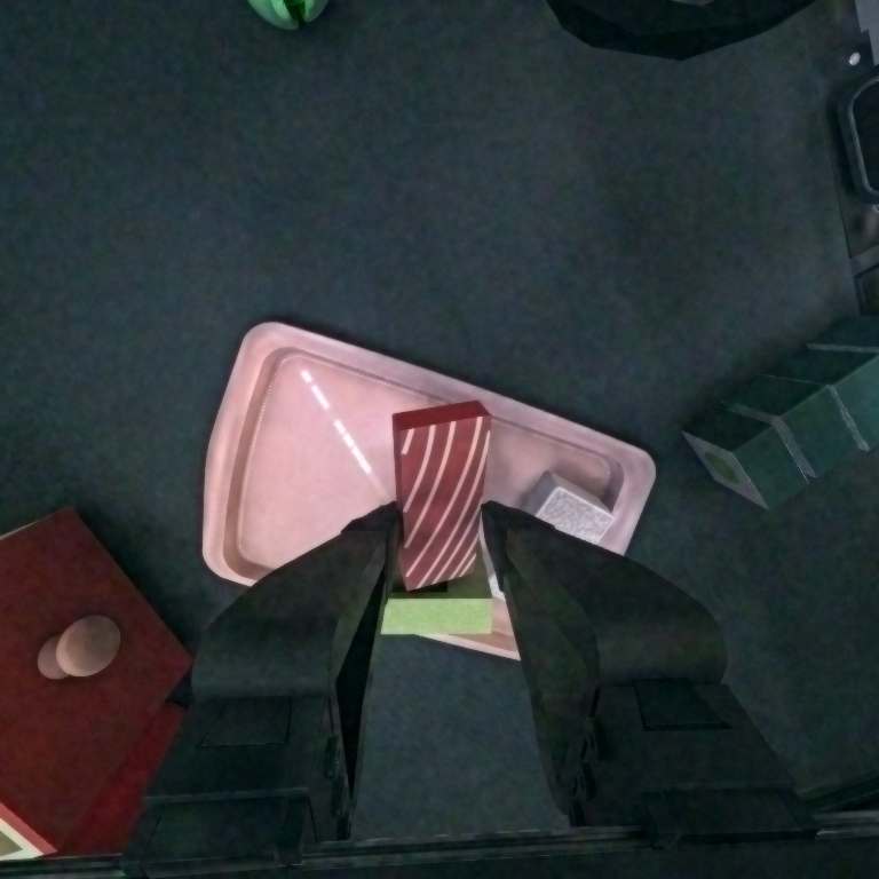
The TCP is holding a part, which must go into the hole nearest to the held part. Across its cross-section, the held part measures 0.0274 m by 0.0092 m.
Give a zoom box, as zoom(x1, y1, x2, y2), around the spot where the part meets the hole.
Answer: zoom(280, 340, 640, 700)
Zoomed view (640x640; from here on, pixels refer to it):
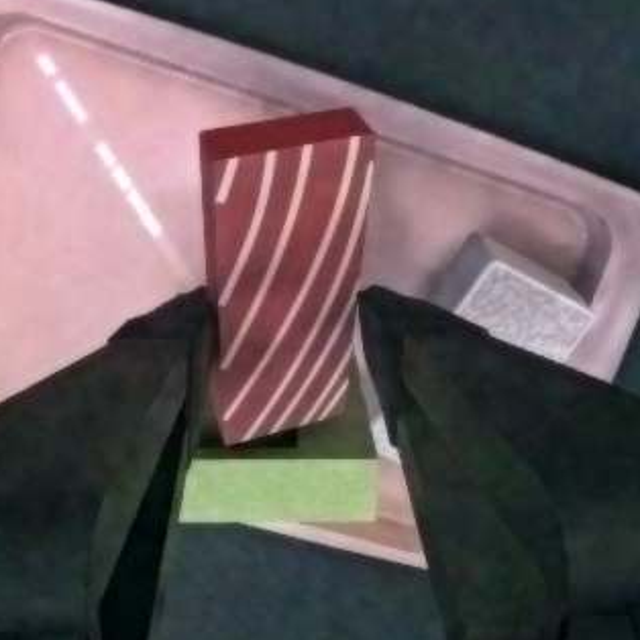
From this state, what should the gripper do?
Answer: Swing the part's tail end 17° away from the camera, pivoting on its leading end. Roll it 18° clockwise, as seen from its tail end. Move the part 10 mm left and 2 mm toward the camera. Then push it straight in.
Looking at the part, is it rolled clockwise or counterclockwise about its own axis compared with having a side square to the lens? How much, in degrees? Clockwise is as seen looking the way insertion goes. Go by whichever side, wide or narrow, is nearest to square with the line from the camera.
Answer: Counterclockwise, 21°
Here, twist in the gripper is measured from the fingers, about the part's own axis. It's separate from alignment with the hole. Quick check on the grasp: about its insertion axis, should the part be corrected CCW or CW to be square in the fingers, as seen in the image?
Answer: CW
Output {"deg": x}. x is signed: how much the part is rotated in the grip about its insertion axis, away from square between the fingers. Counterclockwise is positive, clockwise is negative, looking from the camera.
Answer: {"deg": 17}
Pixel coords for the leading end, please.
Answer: (279, 413)
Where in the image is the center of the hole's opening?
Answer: (232, 431)
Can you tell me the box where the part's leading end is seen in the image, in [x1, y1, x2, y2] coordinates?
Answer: [213, 381, 344, 448]
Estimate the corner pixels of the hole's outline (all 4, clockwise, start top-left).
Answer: (169, 416), (297, 416), (299, 448), (162, 448)
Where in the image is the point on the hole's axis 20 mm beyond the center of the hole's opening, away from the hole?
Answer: (230, 352)
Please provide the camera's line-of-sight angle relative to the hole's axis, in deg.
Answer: 52°
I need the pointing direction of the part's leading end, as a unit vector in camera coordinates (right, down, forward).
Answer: [-0.02, 0.82, 0.57]
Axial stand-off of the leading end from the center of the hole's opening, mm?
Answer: 3 mm
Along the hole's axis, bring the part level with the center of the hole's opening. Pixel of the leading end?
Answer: (279, 425)
